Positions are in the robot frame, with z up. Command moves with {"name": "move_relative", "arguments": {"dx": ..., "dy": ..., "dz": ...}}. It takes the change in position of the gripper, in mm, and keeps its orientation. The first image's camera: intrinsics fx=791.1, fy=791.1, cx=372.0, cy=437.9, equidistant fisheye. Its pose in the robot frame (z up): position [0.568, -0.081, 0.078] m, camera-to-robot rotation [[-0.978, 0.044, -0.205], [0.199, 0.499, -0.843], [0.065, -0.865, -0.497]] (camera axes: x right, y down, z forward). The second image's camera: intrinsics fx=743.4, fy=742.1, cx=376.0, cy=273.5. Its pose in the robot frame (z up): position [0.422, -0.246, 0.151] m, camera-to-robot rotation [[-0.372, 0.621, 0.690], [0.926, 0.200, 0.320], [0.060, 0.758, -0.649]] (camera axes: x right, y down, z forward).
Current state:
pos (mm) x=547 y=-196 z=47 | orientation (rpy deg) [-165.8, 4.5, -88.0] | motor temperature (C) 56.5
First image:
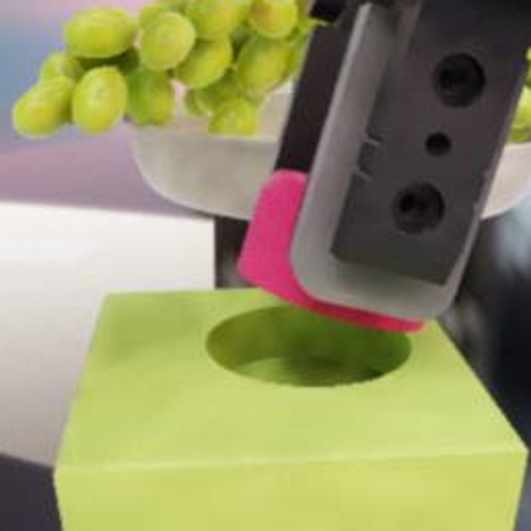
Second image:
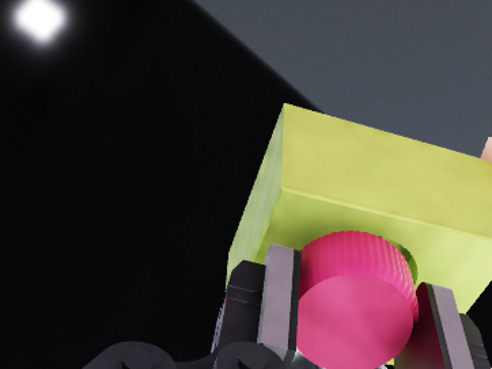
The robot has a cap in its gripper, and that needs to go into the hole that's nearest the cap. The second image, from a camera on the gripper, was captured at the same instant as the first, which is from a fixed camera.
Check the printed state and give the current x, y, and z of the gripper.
x=547 y=-196 z=47
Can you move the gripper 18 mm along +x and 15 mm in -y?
{"name": "move_relative", "arguments": {"dx": 18, "dy": -15, "dz": 0}}
